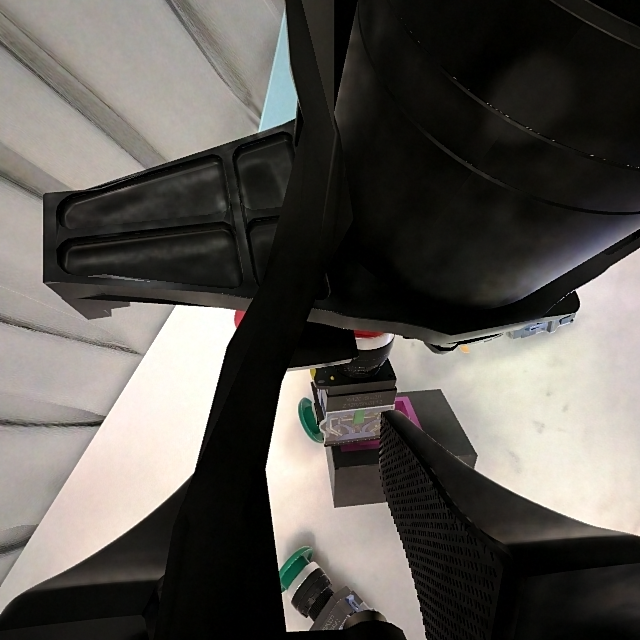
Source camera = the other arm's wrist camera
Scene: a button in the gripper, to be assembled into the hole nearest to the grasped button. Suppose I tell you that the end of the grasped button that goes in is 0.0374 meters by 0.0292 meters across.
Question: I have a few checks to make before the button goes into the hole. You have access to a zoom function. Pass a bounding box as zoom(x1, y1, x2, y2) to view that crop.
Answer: zoom(210, 290, 470, 550)
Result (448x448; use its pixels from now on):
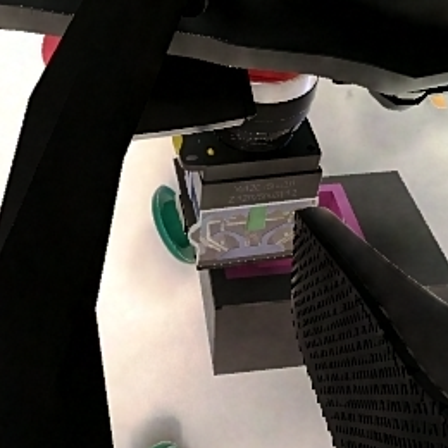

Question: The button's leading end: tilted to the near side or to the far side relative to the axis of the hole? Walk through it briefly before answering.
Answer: Leading end at [239, 223]
50 mm back along its center line: [256, 94]
If it were straight, that would be at [245, 84]
The difference has a component of 8.4 px to the near side
At about 2.19 px/mm, that's 8.4 / 2.19 = 3.8 mm
Its back end leans asin(3.8 / 50) = 4° that way, so its leading end points to the far side
Answer: Far side

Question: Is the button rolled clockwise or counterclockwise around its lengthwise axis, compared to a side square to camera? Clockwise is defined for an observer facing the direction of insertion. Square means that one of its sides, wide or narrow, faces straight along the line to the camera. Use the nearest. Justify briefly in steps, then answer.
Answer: Across its leading end, its midline runs from [186, 229] to [292, 216]
Square to the camera, that would run from [186, 214] to [294, 231]
So it's rolled about 20° counterclockwise
Answer: Counterclockwise

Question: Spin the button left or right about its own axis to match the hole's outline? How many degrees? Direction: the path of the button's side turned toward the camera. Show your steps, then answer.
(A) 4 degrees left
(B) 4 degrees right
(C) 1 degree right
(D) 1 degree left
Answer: Across its leading end, its midline runs from [186, 229] to [292, 216]
Matched to the hole, that would run from [185, 226] to [293, 220]
So it's rolled about 4° right
Answer: A

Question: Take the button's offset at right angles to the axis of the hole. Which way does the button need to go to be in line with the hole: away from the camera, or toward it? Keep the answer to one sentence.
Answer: It needs to go away from the camera.

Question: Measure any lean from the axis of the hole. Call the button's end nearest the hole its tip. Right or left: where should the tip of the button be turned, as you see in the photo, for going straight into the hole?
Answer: right

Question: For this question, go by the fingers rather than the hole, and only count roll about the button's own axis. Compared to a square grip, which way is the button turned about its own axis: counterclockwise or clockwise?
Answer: Clockwise

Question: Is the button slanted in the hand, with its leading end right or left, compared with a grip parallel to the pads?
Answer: Left
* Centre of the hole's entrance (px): [287, 227]
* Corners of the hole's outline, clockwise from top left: [222, 199], [332, 190], [360, 257], [237, 269]
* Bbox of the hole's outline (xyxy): [222, 190, 360, 269]
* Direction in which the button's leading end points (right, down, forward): [-0.04, 0.81, 0.59]
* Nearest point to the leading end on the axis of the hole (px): [291, 193]
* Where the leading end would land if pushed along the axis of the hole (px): [238, 257]
